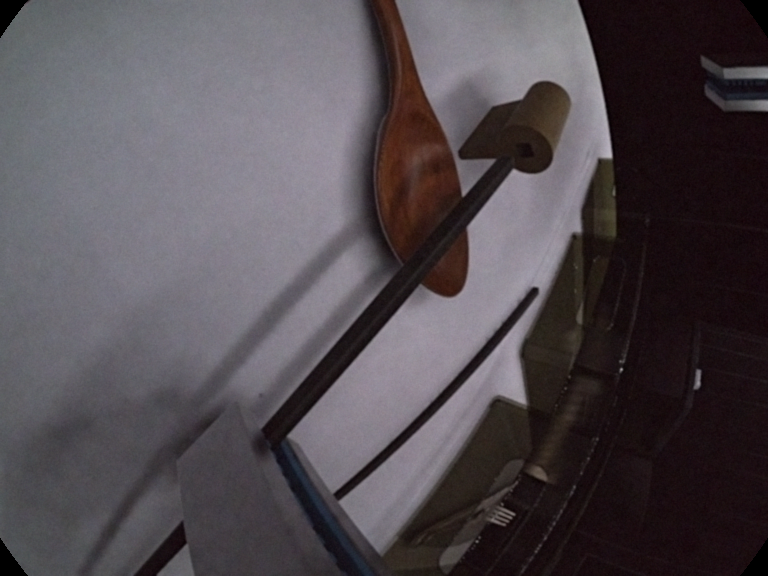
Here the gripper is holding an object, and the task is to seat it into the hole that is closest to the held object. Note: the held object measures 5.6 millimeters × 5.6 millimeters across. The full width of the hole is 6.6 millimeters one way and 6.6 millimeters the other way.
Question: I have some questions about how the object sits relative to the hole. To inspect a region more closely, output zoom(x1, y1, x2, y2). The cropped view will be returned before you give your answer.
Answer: zoom(440, 130, 540, 230)
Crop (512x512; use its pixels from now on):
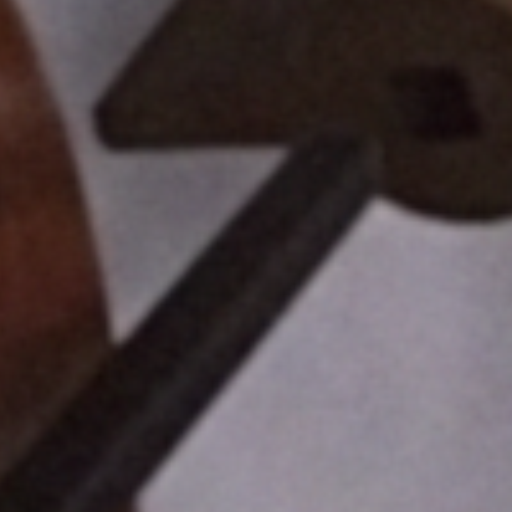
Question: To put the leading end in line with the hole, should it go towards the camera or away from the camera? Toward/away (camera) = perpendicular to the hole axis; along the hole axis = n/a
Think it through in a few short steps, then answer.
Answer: Leading end at (348, 157), hole at (433, 104)
Gap along the axis ≈ 6.7 mm
Pushed straight in, it lands at (375, 109)
Its miss has a component of 33.6 px away from the camera
Scale that way ≈ 10.15 px/mm
Offset = 33.6 / 10.15 = 3.3 mm
Final answer: Towards
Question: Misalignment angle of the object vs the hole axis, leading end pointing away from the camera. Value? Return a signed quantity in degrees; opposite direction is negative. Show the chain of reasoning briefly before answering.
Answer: Leading end at (348, 157)
30 mm back along its center line: (162, 378)
If it were straight, that would be at (193, 424)
The difference has a component of 20.7 px towards the camera
At about 10.25 px/mm, that's 20.7 / 10.25 = 2.0 mm
Its rear end leans asin(2.0 / 30) = 4° that way, so its leading end points away from the camera
Final answer: 4
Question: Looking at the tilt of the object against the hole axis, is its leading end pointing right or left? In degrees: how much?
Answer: 6 degrees right
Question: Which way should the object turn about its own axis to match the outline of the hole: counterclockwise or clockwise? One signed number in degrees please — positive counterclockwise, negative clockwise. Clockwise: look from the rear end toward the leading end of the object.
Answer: 12
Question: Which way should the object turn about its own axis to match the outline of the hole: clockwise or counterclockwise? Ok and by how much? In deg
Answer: 12 degrees counterclockwise
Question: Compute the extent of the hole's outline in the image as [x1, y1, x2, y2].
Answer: [380, 64, 485, 143]
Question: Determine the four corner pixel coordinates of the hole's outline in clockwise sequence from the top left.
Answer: (380, 70), (460, 64), (485, 139), (407, 143)
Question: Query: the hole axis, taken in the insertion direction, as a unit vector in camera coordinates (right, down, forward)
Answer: [0.54, -0.78, 0.32]
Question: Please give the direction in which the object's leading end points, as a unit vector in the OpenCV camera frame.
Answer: [0.62, -0.70, 0.36]
